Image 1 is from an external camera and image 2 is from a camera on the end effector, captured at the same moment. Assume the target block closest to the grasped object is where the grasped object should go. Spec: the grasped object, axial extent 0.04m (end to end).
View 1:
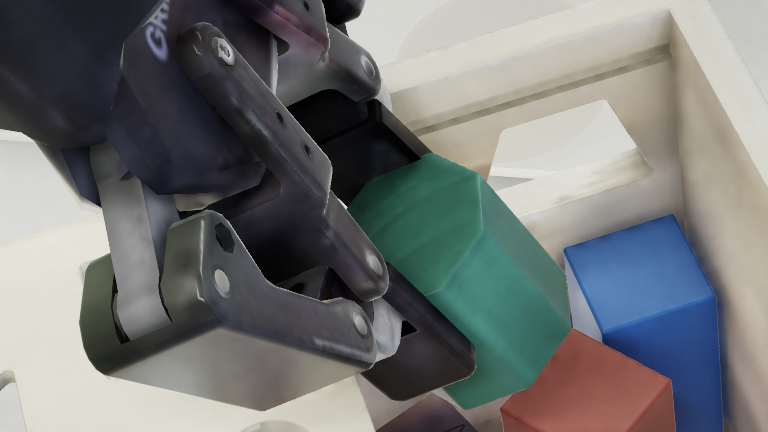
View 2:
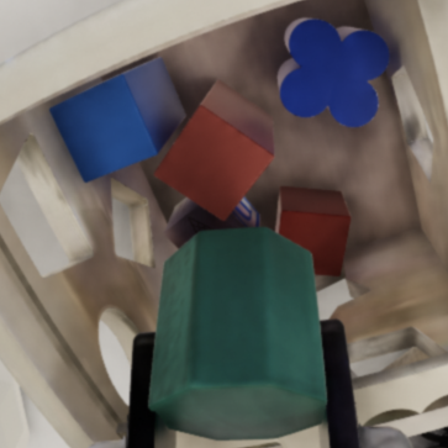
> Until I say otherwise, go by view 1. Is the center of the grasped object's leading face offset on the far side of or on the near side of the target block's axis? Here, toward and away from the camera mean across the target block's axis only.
Near side
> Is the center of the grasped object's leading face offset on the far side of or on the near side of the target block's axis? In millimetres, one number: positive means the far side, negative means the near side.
-9
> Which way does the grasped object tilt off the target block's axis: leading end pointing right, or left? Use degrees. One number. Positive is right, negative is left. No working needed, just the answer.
23
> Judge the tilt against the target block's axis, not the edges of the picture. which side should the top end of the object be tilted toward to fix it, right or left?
right
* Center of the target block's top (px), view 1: (585, 393)
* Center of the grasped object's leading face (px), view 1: (492, 329)
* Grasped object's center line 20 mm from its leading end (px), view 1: (448, 281)
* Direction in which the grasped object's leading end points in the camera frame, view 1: [0.51, 0.55, 0.66]
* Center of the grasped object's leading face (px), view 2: (239, 274)
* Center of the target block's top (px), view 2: (212, 165)
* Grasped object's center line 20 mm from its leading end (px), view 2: (239, 341)
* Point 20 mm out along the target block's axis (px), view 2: (204, 187)
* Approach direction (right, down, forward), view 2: [0.09, -0.49, 0.87]
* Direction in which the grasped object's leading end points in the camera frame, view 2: [0.02, -0.79, 0.62]
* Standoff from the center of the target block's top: 39 mm
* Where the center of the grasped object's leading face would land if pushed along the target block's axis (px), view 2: (246, 214)
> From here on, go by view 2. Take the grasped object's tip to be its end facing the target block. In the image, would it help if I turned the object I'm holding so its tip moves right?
Yes
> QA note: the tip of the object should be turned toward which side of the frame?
Right
